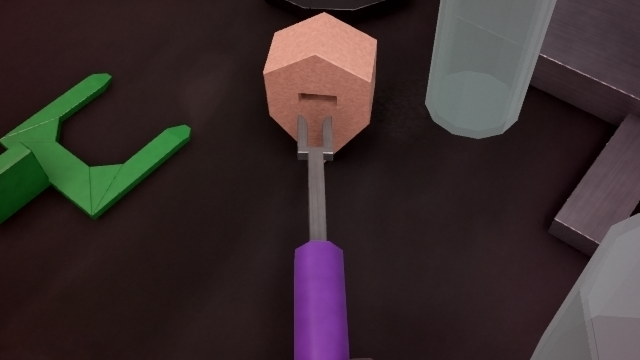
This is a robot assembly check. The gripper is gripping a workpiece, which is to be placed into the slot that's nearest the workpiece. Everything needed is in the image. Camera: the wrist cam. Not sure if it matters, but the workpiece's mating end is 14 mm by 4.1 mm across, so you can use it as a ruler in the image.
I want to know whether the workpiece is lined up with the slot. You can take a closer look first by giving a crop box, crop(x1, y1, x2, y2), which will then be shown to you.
crop(210, 90, 400, 280)
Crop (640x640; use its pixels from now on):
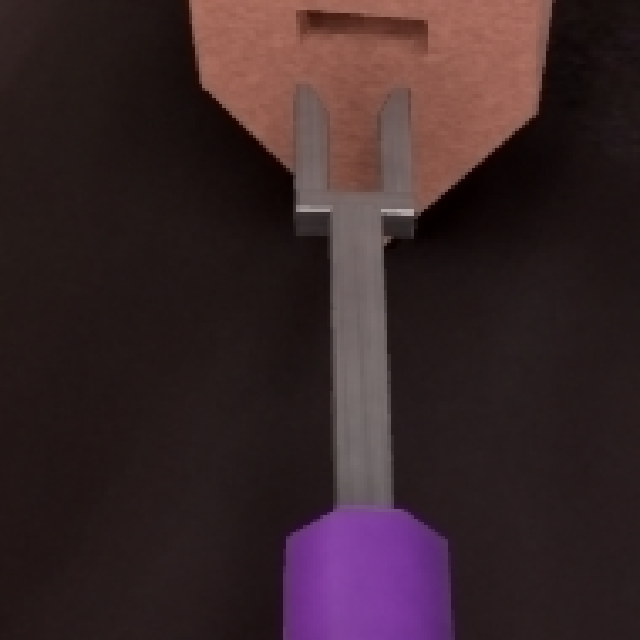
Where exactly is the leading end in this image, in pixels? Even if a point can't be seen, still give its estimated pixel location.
[351, 96]
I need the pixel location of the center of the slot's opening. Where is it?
[362, 33]
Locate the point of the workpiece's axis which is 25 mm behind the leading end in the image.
[355, 241]
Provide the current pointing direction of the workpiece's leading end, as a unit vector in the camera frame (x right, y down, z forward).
[-0.03, -0.73, 0.68]
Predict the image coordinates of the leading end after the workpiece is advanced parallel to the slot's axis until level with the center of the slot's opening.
[360, 52]
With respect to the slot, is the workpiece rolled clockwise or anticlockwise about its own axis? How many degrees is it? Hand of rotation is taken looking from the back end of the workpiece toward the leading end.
6° clockwise
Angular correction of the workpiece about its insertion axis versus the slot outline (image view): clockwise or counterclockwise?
counterclockwise
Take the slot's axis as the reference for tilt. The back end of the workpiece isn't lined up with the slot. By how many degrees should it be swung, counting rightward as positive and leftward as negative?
-9°
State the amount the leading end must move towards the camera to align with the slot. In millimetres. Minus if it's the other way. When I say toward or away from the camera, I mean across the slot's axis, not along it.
3.5
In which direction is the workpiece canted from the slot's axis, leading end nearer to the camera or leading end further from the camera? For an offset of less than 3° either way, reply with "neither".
further
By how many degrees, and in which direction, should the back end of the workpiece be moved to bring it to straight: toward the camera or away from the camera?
8°, away from the camera
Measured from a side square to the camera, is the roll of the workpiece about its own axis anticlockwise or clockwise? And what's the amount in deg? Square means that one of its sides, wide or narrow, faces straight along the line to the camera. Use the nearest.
5° clockwise
